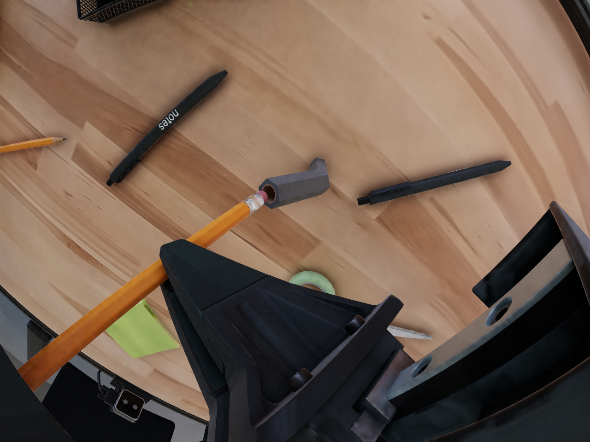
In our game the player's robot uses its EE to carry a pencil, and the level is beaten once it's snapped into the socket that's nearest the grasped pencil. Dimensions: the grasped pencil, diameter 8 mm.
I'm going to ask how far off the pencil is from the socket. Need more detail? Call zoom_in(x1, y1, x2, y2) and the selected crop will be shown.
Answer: zoom_in(190, 140, 290, 240)
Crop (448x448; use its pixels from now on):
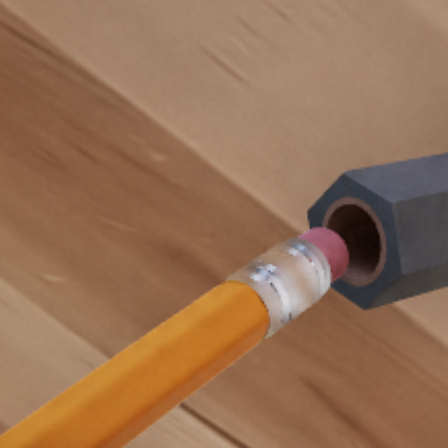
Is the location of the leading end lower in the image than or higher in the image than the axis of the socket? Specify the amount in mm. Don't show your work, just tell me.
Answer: 0.4 mm lower
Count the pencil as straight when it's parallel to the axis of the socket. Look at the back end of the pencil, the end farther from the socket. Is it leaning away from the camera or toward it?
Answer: Toward it
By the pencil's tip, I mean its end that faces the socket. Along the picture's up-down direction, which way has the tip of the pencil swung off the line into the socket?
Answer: Upward
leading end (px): (327, 251)
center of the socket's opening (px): (353, 241)
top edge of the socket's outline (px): (344, 204)
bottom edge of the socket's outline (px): (362, 278)
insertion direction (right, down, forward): [0.63, -0.23, 0.74]
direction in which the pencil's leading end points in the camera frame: [0.43, -0.43, 0.80]
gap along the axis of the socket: 4.7 mm
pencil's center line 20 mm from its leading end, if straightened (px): (196, 283)
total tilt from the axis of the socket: 16.5 deg
